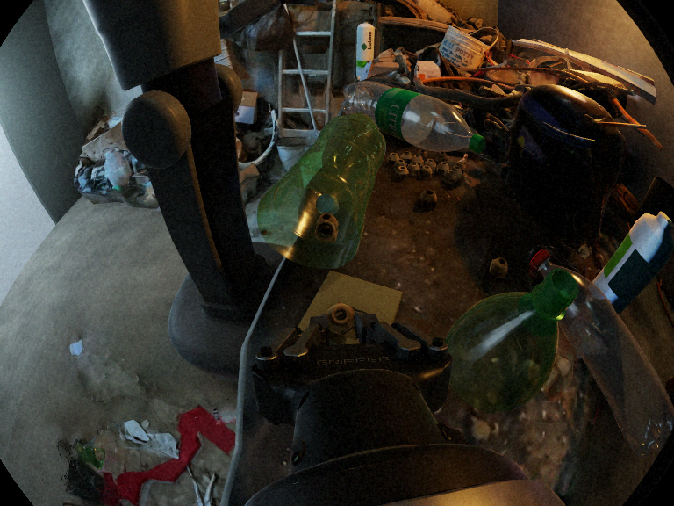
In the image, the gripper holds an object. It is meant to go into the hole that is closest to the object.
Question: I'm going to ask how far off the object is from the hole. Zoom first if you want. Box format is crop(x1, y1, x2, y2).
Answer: crop(270, 270, 380, 380)
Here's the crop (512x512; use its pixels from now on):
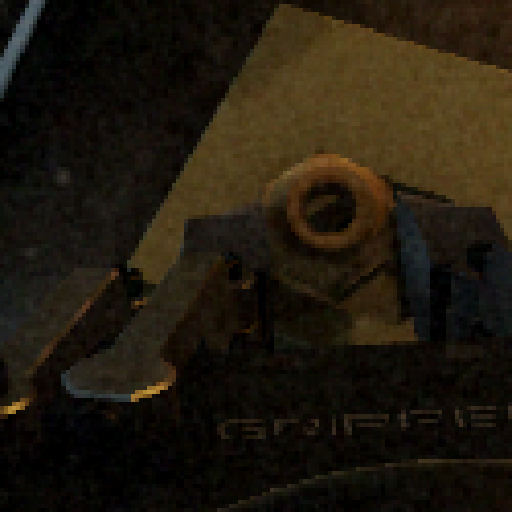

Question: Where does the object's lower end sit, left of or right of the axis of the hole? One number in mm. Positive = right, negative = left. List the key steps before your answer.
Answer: Bottom at [327, 235], hole at [384, 248]
Gap along the axis ≈ 3.4 mm
Pushed straight in, it lands at [328, 244]
Its miss has a component of 55.6 px left
Scale that way ≈ 5.3 px/mm
Offset = 55.6 / 5.3 = 10.5 mm
Answer: -10.5

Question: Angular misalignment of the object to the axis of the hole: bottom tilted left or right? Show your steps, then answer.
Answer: Bottom at [327, 235]
10 mm back along its center line: [329, 220]
If it were straight, that would be at [324, 209]
The difference has a component of 3.7 px right
At about 5.56 px/mm, that's 3.7 / 5.56 = 0.7 mm
Its rear end leans asin(0.7 / 10) = 4° that way, so its bottom points left
Answer: Left

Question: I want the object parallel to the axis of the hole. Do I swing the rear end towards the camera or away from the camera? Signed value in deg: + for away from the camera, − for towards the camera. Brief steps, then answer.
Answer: Bottom at [327, 235]
10 mm back along its center line: [329, 220]
If it were straight, that would be at [324, 209]
The difference has a component of 10.6 px towards the camera
At about 4.75 px/mm, that's 10.6 / 4.75 = 2.2 mm
Its rear end leans asin(2.2 / 10) = 13° that way, so its bottom points away from the camera
Answer: 13

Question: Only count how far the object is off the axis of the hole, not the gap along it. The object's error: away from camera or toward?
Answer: Away from the camera.

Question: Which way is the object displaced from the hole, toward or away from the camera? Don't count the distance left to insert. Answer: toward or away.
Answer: away

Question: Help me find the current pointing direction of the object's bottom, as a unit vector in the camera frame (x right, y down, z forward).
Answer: [-0.02, 0.50, 0.86]
